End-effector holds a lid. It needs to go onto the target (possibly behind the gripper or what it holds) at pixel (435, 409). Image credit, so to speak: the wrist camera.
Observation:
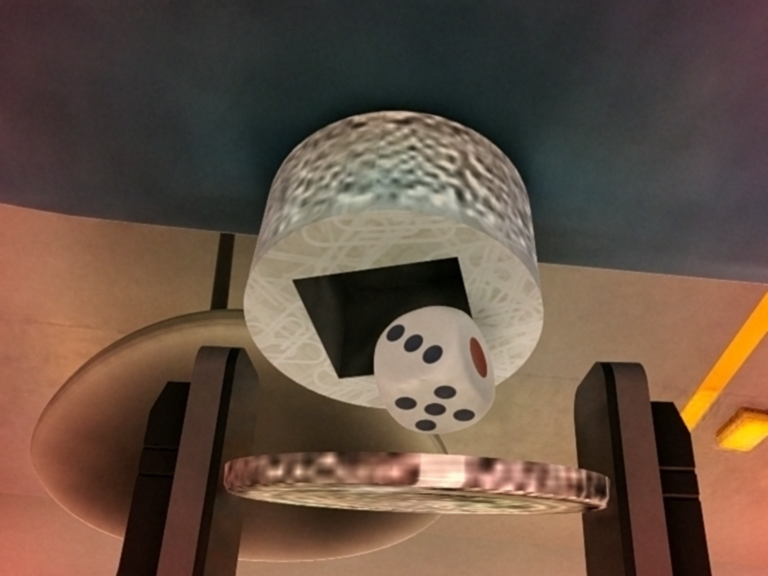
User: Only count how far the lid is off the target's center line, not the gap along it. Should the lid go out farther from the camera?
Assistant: Yes

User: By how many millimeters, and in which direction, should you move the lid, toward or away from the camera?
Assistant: 3.2 mm away from the camera

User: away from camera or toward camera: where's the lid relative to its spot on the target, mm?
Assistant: toward camera, 3.2 mm

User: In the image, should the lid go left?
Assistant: No

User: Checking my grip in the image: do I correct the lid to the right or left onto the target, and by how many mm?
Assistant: Right, 3.3 mm

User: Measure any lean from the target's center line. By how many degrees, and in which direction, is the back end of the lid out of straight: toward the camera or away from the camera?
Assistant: 23.9°, away from the camera

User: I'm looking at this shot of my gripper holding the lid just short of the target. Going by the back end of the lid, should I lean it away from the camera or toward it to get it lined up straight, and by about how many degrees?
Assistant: Toward the camera, 23.9°

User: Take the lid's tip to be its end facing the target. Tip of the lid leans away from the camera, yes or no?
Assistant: No
